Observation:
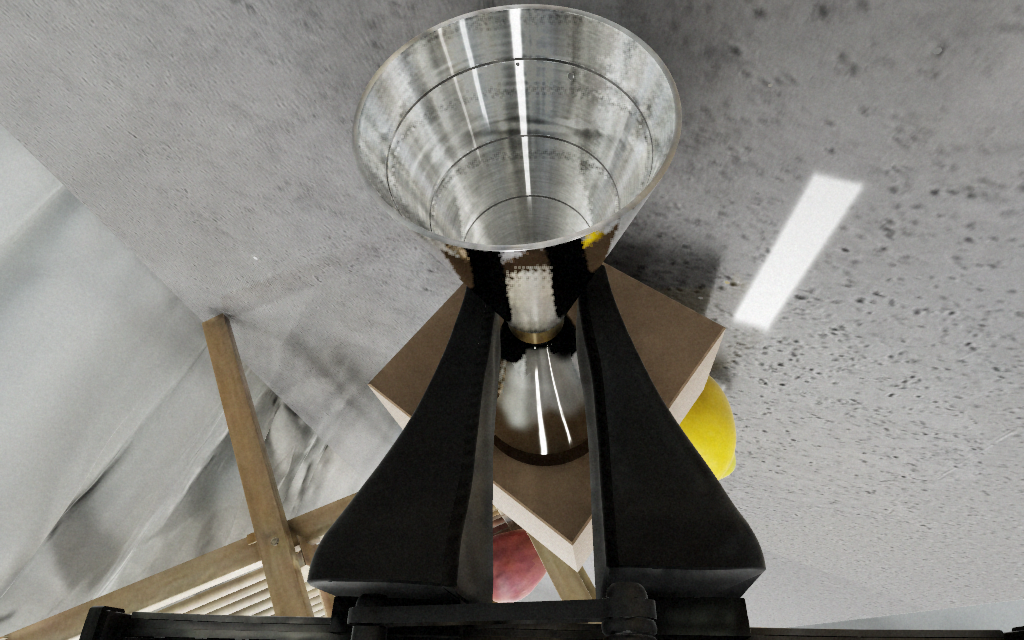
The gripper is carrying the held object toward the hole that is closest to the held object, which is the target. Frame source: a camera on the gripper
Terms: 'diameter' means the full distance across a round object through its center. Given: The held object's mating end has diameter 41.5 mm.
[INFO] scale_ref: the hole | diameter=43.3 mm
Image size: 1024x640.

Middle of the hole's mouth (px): [545, 398]
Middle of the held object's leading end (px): [543, 388]
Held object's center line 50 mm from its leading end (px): [535, 314]
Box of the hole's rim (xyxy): [477, 338, 615, 465]
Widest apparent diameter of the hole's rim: 138 px
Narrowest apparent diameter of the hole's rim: 127 px
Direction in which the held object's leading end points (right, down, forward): [0.09, 0.45, 0.89]
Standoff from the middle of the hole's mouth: 3 mm
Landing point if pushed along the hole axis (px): [544, 392]

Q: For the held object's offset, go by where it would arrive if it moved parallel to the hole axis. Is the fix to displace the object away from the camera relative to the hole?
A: No

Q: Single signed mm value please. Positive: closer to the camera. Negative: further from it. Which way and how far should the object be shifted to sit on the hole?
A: 2

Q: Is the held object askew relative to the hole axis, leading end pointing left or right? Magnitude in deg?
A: Left, 2°

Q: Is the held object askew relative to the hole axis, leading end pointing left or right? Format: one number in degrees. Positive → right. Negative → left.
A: -2

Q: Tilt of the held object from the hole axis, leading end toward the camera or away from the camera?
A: Away

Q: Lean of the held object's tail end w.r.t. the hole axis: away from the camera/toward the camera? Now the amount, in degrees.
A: Toward, 4°
